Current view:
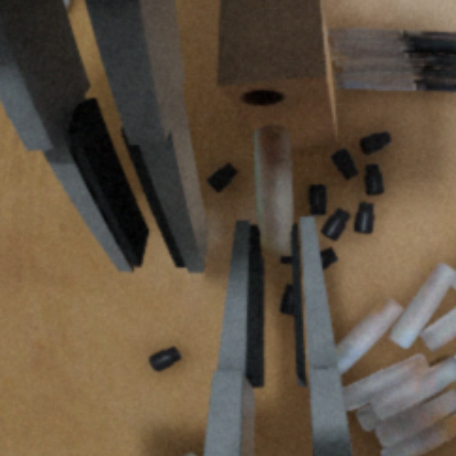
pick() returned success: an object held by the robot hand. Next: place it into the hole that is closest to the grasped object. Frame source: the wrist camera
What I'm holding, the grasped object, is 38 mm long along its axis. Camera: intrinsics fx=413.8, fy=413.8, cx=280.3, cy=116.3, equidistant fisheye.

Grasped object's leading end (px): (271, 128)
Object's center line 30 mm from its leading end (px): (275, 228)
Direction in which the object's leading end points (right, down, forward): [-0.04, -0.96, 0.29]
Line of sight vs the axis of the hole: 69°
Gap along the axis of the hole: 8 mm
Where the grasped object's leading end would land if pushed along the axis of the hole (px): (270, 104)
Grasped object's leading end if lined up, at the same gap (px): (263, 122)
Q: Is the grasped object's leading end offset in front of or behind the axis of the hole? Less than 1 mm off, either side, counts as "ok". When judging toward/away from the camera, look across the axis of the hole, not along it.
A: Behind
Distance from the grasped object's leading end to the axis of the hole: 6 mm
